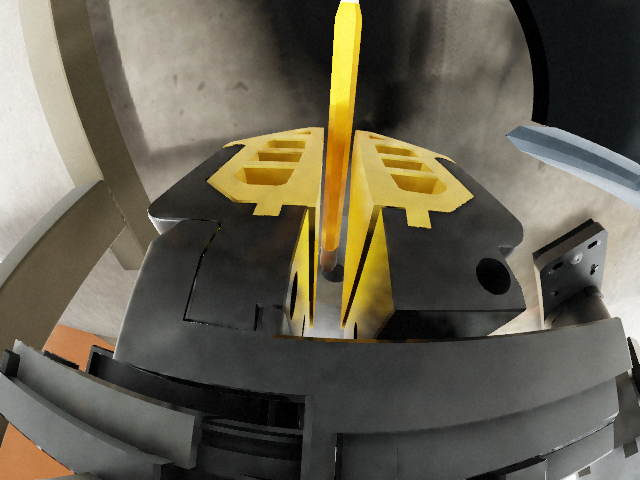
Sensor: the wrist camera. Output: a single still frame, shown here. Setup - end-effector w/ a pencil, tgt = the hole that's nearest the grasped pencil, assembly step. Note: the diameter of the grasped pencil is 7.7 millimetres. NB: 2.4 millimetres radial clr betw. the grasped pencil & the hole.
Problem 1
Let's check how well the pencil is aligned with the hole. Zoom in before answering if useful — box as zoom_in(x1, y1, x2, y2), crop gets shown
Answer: zoom_in(290, 210, 390, 310)
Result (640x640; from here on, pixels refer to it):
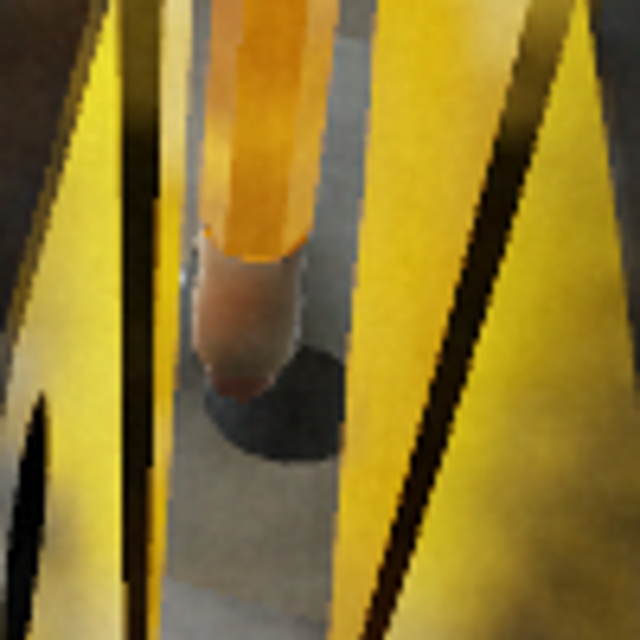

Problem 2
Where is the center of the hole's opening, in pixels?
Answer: (286, 400)

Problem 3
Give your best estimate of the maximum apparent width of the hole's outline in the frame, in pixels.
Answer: 166

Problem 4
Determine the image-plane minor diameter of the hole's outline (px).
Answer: 119

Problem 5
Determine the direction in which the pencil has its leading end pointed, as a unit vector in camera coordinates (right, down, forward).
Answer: [-0.04, 0.74, 0.68]

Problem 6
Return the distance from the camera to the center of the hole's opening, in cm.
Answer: 13.6 cm

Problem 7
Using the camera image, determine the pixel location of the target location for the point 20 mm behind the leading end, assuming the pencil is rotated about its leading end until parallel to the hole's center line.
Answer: (276, 172)

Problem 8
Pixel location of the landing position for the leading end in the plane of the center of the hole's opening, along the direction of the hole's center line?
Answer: (240, 377)

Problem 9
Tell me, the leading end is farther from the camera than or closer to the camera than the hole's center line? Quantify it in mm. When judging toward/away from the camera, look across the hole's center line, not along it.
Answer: 1 mm farther

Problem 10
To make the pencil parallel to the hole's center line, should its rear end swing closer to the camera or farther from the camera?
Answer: Farther

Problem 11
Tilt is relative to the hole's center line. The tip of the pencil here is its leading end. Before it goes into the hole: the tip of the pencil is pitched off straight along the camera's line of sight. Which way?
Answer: Away from the lens

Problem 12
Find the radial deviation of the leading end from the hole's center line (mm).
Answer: 4
